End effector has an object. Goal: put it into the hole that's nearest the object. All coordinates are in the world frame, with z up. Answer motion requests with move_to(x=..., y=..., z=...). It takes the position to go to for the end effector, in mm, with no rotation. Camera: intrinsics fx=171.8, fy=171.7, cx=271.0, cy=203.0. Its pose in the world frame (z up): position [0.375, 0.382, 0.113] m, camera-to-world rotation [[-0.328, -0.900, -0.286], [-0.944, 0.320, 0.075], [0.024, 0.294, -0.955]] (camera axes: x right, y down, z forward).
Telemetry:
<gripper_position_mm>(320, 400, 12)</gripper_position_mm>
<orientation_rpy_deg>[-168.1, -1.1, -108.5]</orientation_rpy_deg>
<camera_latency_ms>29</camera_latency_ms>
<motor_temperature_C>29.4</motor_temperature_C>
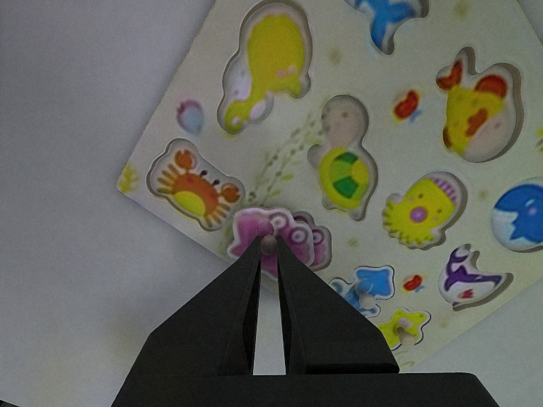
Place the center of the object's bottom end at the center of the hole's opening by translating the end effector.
move_to(x=310, y=387, z=9)
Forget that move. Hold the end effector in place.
move_to(x=320, y=400, z=12)
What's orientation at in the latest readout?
[-168.1, -1.1, -108.5]
